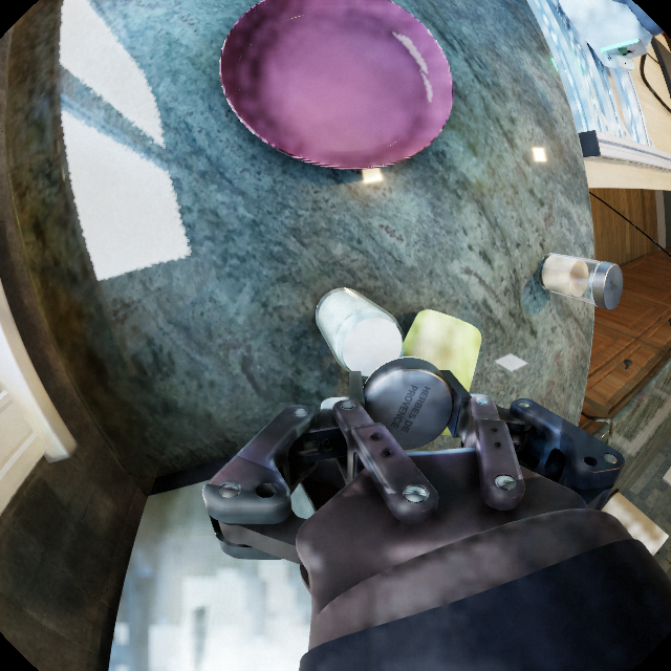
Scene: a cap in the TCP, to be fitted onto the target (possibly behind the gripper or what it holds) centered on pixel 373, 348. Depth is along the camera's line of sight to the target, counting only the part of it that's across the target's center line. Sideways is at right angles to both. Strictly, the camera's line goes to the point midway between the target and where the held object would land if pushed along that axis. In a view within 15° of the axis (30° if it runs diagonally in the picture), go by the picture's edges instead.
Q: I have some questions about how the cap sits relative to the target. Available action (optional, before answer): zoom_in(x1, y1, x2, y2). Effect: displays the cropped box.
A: zoom_in(300, 270, 520, 490)
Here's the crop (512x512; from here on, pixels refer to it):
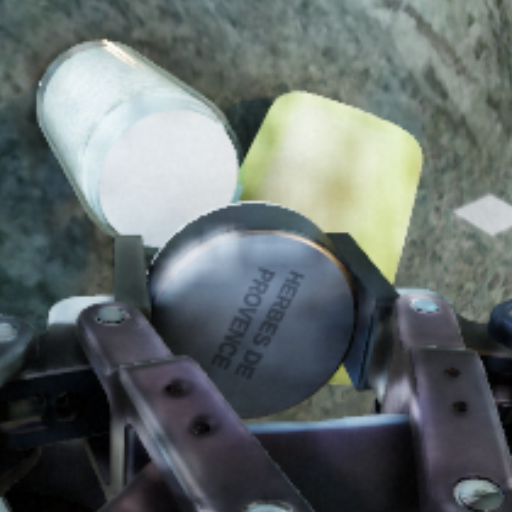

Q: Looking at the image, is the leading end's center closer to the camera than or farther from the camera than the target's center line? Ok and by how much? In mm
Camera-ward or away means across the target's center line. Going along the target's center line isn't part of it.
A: farther, 15 mm

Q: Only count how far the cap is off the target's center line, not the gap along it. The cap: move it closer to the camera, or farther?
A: Closer

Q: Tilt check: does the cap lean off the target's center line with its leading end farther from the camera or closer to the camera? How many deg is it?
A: farther, 12 degrees
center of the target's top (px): [171, 181]
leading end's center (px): [243, 298]
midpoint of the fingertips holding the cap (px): [230, 269]
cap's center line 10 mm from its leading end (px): [251, 320]
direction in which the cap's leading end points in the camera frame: [0.05, -0.27, 0.96]
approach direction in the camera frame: [-0.21, -0.30, 0.93]
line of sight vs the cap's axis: 29 degrees
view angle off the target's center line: 28 degrees
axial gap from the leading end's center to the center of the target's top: 34 mm
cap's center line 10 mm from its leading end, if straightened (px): [263, 321]
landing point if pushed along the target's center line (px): [190, 235]
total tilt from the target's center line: 15 degrees
